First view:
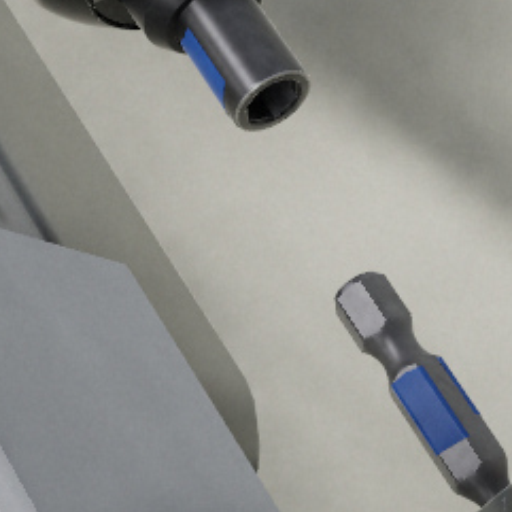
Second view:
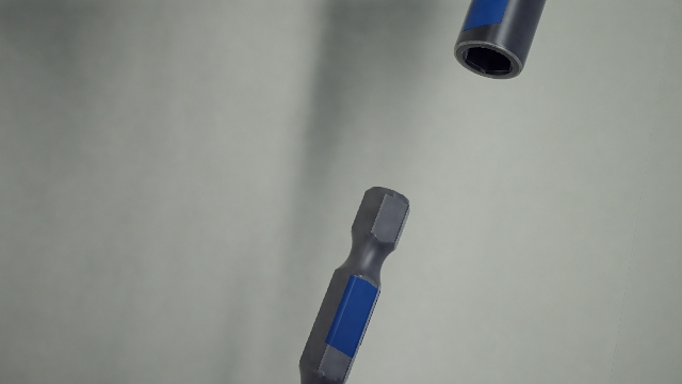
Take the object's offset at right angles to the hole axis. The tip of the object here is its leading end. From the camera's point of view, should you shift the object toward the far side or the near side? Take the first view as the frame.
The near side
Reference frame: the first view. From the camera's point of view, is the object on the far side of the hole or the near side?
The far side
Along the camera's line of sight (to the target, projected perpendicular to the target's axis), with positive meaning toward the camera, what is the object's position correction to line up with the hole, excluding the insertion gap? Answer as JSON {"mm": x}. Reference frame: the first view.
{"mm": 5.1}
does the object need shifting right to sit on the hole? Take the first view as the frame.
yes
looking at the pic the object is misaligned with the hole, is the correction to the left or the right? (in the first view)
to the right
